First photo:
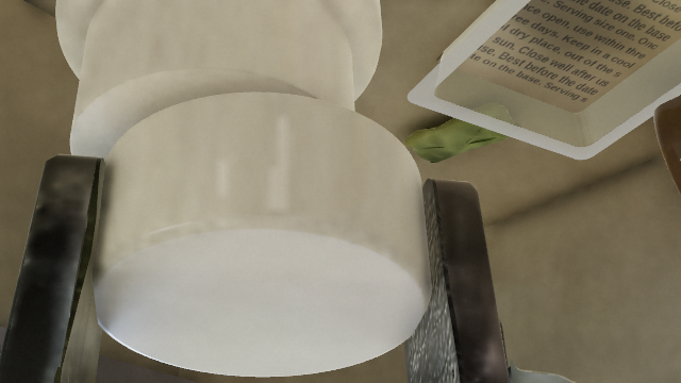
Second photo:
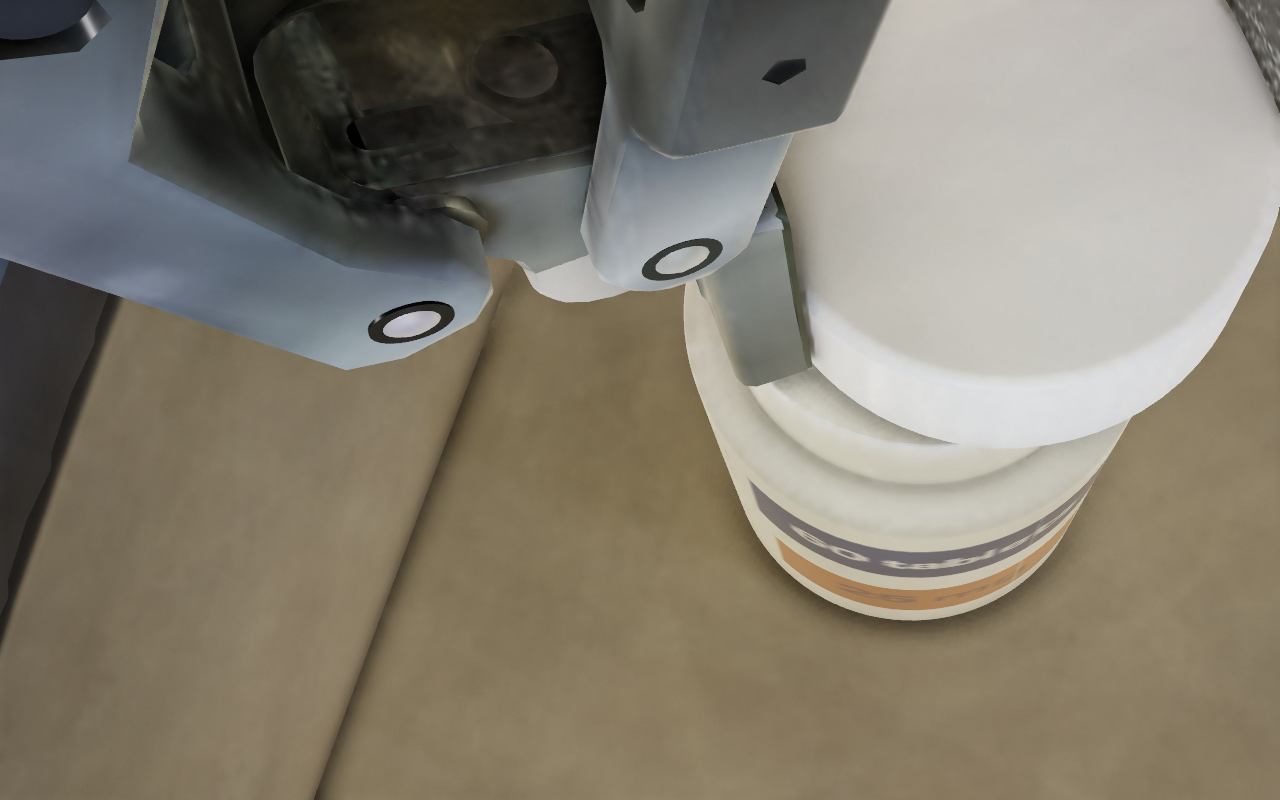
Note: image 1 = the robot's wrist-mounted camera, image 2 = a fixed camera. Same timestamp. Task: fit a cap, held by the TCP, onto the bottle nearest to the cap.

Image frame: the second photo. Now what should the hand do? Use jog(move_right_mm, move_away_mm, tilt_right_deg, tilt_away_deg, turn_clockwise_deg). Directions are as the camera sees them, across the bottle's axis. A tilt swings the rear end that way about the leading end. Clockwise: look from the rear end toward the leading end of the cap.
jog(-6.9, -1.8, 1, -1, 0)
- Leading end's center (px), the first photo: (265, 196)
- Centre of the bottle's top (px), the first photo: (218, 163)
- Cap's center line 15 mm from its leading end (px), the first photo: (263, 289)
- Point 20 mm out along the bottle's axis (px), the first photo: (211, 290)
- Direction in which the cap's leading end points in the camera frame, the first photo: [-0.03, -0.83, 0.56]
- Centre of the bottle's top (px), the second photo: (921, 240)
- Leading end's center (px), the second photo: (997, 214)
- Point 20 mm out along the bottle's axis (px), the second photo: (926, 162)
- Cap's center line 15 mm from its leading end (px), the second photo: (1004, 149)
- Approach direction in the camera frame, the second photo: [0.13, 0.25, 0.96]
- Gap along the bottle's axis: 4.3 mm
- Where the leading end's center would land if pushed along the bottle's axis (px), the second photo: (994, 230)
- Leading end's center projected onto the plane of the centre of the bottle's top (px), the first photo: (265, 171)
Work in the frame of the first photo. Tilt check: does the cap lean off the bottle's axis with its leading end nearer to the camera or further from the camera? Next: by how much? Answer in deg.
Further, 1.8 degrees
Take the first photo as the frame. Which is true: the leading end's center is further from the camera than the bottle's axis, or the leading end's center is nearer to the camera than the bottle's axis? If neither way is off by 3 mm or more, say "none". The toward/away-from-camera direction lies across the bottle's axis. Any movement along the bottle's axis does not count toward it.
none
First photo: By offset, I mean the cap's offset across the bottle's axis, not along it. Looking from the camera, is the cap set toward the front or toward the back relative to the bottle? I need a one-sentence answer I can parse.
It is set toward the back.
